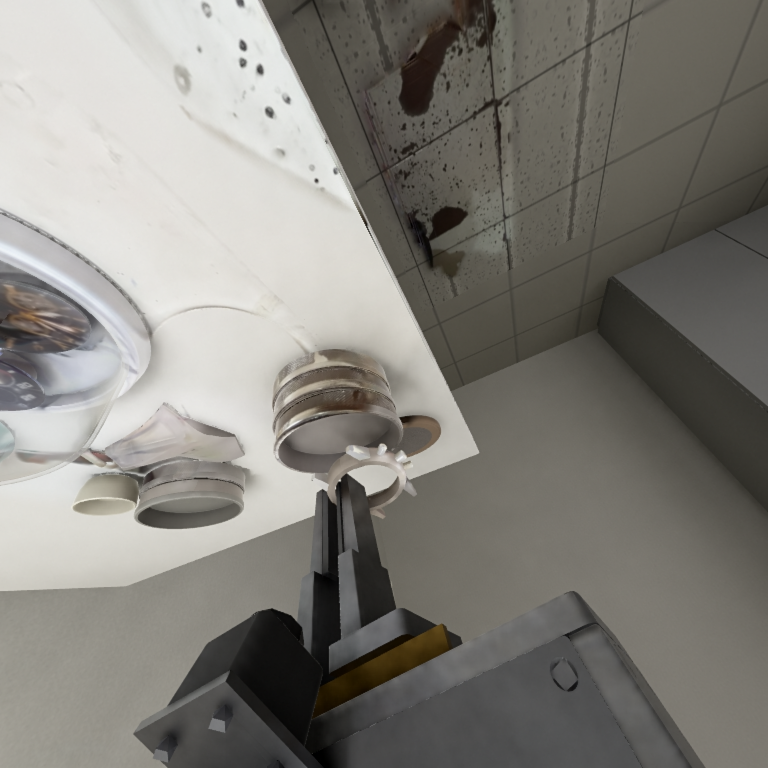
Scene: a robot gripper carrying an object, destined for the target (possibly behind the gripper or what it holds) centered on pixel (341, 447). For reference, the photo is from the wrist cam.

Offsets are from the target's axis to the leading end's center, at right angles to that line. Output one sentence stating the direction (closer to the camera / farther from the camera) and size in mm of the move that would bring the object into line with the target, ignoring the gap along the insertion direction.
Move it 4 mm closer to the camera.

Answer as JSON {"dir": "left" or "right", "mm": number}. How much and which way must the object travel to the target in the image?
{"dir": "left", "mm": 10}

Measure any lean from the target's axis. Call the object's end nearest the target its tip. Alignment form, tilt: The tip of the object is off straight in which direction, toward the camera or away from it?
The tip is off straight by 20° away from the camera.

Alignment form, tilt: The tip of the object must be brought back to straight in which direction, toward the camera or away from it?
The tip must be brought back 20° toward the camera.

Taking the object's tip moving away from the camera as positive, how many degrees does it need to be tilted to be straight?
-20°
